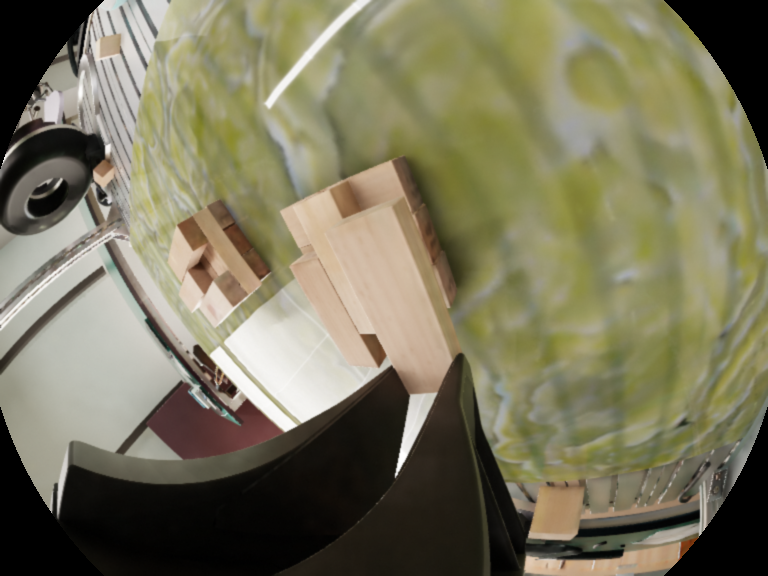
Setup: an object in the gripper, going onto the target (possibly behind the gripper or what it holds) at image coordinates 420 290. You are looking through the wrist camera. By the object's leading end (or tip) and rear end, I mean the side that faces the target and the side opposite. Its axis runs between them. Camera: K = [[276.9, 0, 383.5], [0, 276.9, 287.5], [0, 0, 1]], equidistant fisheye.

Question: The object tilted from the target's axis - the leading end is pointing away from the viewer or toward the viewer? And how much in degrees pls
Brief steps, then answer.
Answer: Leading end at [411, 299]
10 mm back along its center line: [405, 314]
If it were straight, that would be at [401, 315]
The difference has a component of 2.9 px toward the viewer
At about 1.97 px/mm, that's 2.9 / 1.97 = 1.5 mm
Its rear end leans asin(1.5 / 10) = 9° that way, so its leading end points away from the viewer
Final answer: Away, 9 degrees
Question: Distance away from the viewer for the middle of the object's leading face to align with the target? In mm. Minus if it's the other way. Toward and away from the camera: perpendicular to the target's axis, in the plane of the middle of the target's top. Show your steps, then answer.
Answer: Leading end at [411, 299], target at [420, 290]
Gap along the axis ≈ 24.7 mm
Pushed straight on, it lands at [431, 267]
Its miss has a component of 25.2 px toward the viewer
Scale that way ≈ 1.71 px/mm
Offset = 25.2 / 1.71 = 14.7 mm
Final answer: 14.7
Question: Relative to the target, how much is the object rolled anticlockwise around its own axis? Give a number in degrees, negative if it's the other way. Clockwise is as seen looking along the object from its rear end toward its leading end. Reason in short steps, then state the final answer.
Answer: Across its leading end, its midline runs from [383, 305] to [441, 292]
Matched to the target, that would run from [383, 304] to [442, 293]
So it's rolled about 2° anticlockwise
Final answer: 2
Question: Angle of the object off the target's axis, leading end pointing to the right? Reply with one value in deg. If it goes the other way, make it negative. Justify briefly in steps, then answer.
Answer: Leading end at [411, 299]
10 mm back along its center line: [405, 314]
If it were straight, that would be at [401, 315]
The difference has a component of 2.8 px to the right
At about 2.85 px/mm, that's 2.8 / 2.85 = 1.0 mm
Its rear end leans asin(1.0 / 10) = 6° that way, so its leading end points to the left
Final answer: -6
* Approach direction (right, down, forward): [0.42, -0.55, 0.72]
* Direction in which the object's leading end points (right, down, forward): [0.29, -0.50, 0.82]
